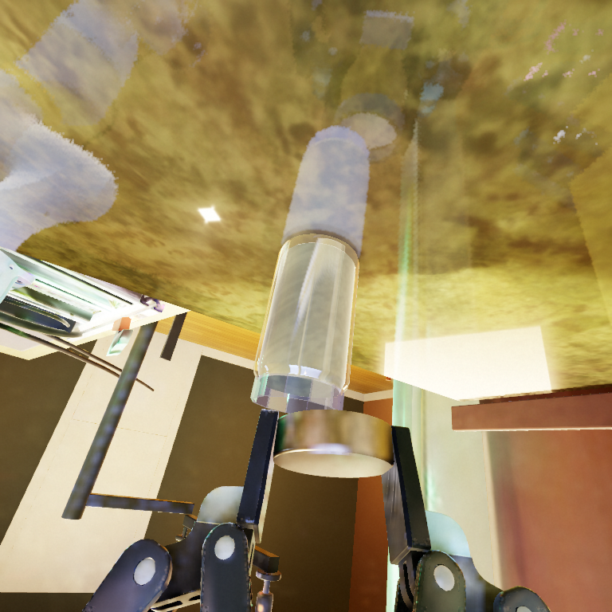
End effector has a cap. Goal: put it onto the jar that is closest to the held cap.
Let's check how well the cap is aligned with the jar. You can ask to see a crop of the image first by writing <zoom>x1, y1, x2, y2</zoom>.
<zoom>170, 220, 500, 550</zoom>
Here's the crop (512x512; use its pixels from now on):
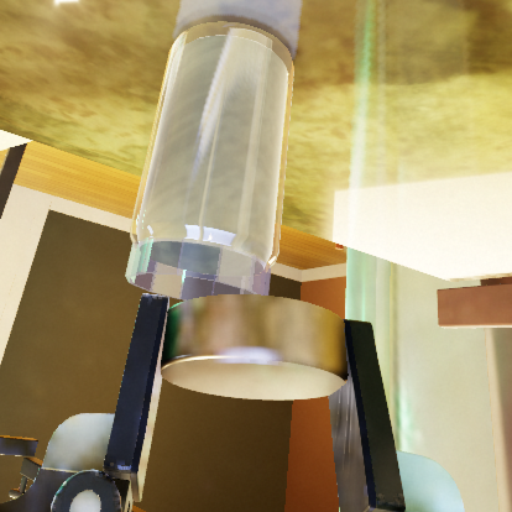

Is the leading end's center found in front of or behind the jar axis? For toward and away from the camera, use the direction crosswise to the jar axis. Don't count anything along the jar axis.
In front

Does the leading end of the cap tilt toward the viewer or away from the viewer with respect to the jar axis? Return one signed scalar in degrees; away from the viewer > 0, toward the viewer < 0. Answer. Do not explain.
11

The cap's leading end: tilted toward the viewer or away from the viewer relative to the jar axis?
Away

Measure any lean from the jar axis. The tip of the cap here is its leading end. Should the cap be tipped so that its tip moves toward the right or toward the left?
Its tip should move toward the right.

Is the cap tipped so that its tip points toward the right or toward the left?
Its tip points toward the left.

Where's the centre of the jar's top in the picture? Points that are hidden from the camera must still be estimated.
[196, 291]

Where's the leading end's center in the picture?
[252, 326]

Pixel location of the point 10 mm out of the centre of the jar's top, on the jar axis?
[189, 330]

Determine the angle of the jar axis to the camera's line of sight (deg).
81°

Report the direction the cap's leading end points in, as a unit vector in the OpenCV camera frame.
[0.07, -0.79, 0.61]

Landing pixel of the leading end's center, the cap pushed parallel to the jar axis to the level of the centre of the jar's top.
[255, 296]

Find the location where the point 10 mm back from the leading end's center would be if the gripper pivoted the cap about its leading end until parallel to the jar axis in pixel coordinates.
[247, 369]
